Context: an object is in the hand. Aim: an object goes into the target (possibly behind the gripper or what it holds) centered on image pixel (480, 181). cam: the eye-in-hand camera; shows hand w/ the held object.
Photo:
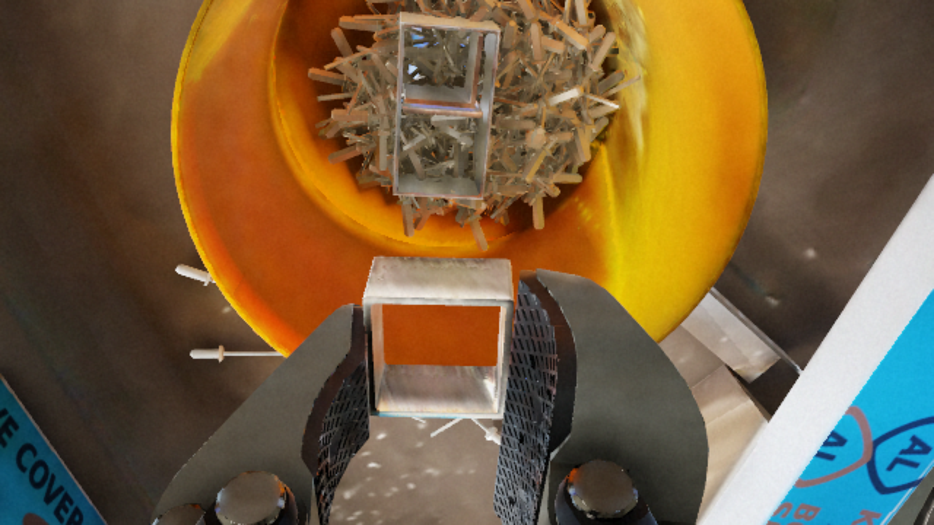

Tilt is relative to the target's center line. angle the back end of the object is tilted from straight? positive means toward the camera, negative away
-2°
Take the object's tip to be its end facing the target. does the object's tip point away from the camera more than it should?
no
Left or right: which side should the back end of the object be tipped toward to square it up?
Right
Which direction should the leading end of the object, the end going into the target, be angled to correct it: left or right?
left
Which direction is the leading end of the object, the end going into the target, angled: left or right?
right
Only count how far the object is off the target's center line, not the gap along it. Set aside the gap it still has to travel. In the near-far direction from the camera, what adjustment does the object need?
Move it nearer the camera.
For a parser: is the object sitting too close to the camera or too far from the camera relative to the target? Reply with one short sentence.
It is too far from the camera.
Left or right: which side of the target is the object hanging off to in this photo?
left
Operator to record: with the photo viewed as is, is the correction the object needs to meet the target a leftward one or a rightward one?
Rightward
